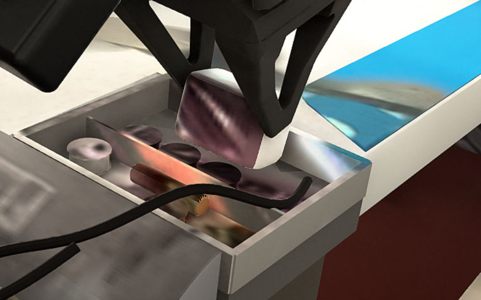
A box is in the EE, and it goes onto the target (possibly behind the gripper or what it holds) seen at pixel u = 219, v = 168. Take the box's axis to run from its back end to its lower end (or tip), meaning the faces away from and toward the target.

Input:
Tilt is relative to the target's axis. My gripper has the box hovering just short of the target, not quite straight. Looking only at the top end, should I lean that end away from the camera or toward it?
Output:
Toward the camera.
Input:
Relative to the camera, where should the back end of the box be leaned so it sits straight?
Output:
Toward the camera
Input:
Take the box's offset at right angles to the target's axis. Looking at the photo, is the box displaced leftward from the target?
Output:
No
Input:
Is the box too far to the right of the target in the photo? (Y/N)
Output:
Y
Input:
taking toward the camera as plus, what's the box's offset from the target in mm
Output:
+7.4 mm
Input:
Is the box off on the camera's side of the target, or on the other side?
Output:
the camera's side
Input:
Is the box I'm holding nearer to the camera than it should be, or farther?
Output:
It's nearer than it should be.
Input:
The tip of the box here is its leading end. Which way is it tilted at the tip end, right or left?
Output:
left
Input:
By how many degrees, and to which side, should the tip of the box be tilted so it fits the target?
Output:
8° to the right
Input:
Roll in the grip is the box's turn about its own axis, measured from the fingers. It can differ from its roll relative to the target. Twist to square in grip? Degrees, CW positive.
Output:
+10°
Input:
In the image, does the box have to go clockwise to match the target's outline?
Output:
Yes.
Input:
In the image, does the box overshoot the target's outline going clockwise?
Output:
No.
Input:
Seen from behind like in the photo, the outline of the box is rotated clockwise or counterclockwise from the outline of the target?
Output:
counterclockwise
